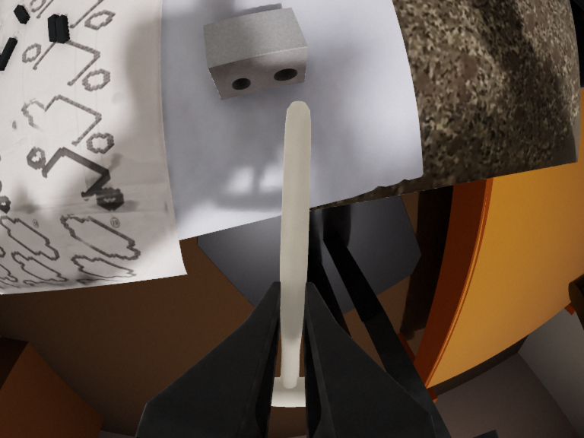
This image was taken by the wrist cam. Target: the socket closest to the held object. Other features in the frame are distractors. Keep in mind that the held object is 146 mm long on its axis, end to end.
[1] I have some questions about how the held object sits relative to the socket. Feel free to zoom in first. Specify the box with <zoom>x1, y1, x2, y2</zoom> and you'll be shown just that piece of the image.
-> <zoom>210, 50, 380, 220</zoom>
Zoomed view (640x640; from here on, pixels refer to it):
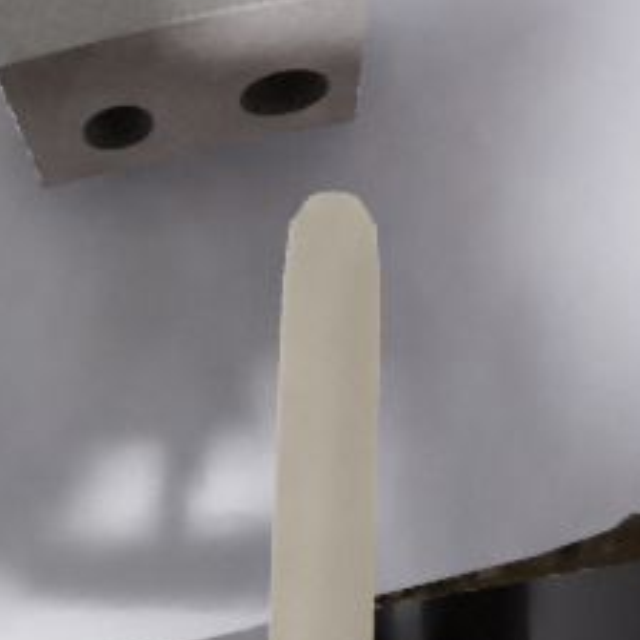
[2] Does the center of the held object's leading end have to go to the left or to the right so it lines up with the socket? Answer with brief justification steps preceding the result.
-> Leading end at [333, 201], socket at [284, 93]
Gap along the axis ≈ 19.1 mm
Pushed straight in, it lands at [300, 92]
Its miss has a component of 15.1 px to the right
Scale that way ≈ 7.18 px/mm
Offset = 15.1 / 7.18 = 2.1 mm
Answer: Left
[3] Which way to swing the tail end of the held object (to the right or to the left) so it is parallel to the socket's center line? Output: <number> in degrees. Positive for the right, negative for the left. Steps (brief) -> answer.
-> Leading end at [333, 201]
50 mm back along its center line: [323, 572]
If it were straight, that would be at [435, 562]
The difference has a component of 110.3 px to the left
At about 8.51 px/mm, that's 110.3 / 8.51 = 13.0 mm
Its tail end leans asin(13.0 / 50) = 15° that way, so its leading end points to the right
Answer: 15
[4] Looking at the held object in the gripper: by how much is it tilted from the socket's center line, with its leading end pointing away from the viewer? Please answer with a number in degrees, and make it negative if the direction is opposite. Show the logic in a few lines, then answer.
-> If it were straight, the held object would be seen about 60° from end-on
It's seen about 58° from end-on
Its tail end leans 60 - 58 = 2° toward the viewer, so its leading end points away from the viewer
Answer: 2
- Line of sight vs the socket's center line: 53 deg
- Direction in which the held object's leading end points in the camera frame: [0.03, -0.99, 0.13]
